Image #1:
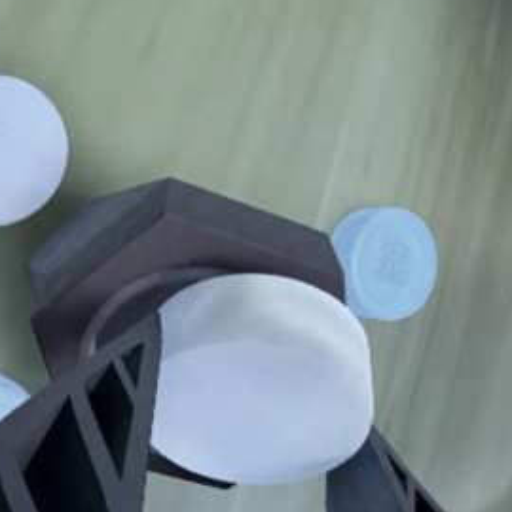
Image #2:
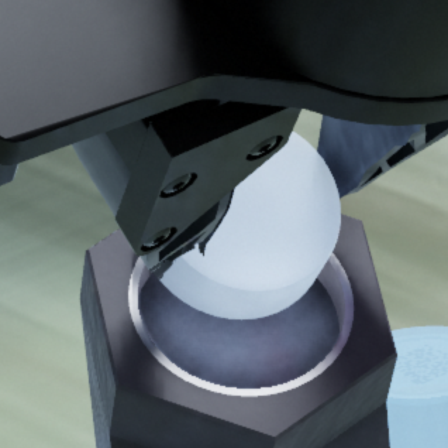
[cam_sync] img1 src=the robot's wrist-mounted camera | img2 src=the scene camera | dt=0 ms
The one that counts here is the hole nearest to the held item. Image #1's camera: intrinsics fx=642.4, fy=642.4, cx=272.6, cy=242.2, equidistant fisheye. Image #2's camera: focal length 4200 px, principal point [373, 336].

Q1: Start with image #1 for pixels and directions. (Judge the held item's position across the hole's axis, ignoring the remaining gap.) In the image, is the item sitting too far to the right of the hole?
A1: Yes
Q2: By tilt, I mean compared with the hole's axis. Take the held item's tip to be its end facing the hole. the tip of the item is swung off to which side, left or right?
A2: right
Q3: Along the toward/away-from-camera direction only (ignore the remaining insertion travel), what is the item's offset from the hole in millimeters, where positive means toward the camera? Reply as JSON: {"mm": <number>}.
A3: {"mm": 6.4}
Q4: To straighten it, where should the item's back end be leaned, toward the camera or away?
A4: It should be leaned toward the camera.
